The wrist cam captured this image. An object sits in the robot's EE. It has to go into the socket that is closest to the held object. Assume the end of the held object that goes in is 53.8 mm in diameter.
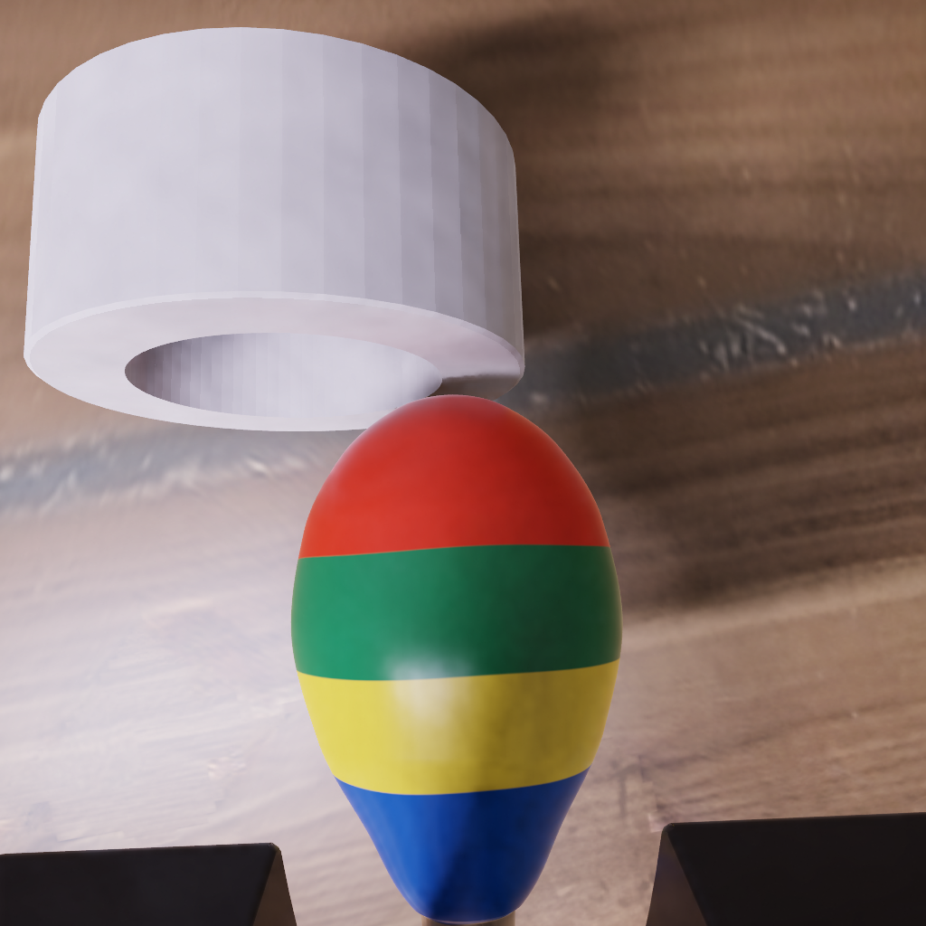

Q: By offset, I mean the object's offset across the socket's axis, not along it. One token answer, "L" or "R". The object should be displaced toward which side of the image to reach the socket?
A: L

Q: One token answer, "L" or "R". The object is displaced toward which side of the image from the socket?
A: R

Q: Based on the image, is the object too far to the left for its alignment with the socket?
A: No
